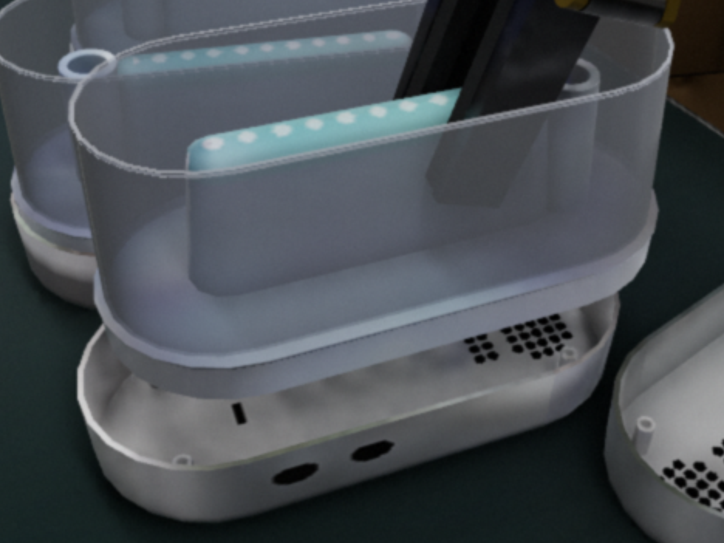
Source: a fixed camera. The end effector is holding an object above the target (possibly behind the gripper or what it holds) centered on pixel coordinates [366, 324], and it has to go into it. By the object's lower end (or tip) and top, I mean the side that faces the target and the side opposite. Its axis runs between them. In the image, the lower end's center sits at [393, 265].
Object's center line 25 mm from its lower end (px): [393, 204]
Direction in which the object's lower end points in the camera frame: [-0.06, 0.78, 0.63]
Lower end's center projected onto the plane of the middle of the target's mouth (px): [392, 317]
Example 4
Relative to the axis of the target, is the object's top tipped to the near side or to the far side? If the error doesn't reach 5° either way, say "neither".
neither
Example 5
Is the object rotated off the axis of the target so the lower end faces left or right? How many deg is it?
Right, 1°
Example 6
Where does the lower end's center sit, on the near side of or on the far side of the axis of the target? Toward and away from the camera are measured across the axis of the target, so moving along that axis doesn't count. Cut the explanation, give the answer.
Far side
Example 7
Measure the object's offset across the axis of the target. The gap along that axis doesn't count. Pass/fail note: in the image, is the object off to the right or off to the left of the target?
Off to the right
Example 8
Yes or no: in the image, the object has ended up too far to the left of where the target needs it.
No
